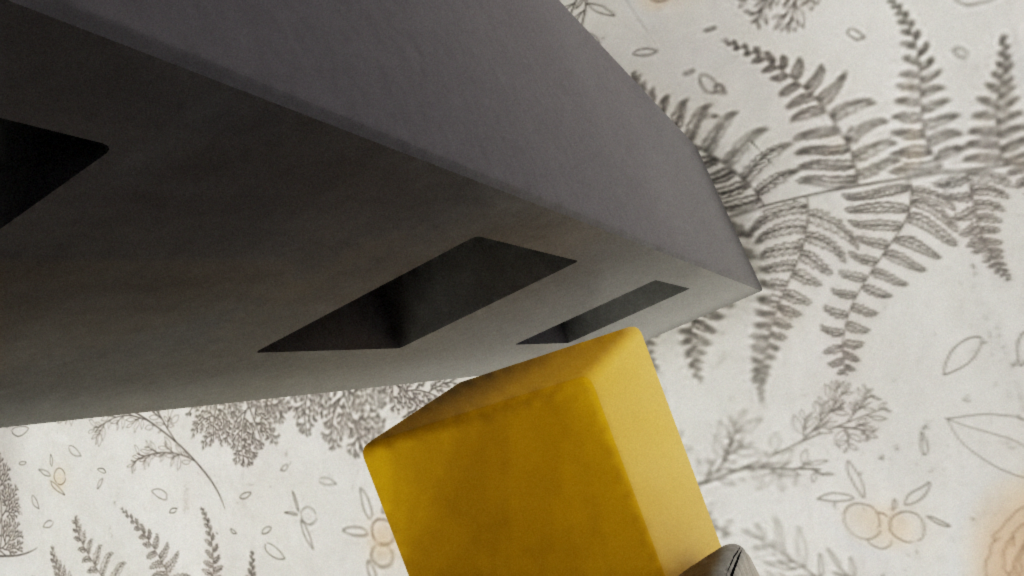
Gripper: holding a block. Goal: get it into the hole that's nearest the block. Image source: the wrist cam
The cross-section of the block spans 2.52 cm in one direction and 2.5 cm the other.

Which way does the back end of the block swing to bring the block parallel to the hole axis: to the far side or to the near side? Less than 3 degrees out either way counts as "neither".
near side
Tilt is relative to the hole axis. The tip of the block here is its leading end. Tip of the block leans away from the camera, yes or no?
No
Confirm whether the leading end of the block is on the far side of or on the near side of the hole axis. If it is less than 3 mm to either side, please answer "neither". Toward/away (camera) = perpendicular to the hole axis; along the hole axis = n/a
near side
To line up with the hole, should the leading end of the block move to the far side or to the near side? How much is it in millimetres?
6.0 mm to the far side
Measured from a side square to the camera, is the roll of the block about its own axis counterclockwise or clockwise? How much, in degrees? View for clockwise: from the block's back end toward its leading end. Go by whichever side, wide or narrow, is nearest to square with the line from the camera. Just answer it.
23 degrees counterclockwise
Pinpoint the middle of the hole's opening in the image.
(430, 302)
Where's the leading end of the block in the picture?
(509, 379)
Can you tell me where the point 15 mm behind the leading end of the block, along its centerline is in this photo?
(558, 509)
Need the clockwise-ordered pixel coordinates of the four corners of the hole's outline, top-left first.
(254, 352), (476, 235), (578, 261), (399, 348)
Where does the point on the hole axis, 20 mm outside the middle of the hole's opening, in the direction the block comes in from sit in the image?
(490, 465)
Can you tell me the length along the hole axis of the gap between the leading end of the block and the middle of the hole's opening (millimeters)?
12.4
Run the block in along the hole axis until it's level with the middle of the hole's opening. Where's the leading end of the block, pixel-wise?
(470, 275)
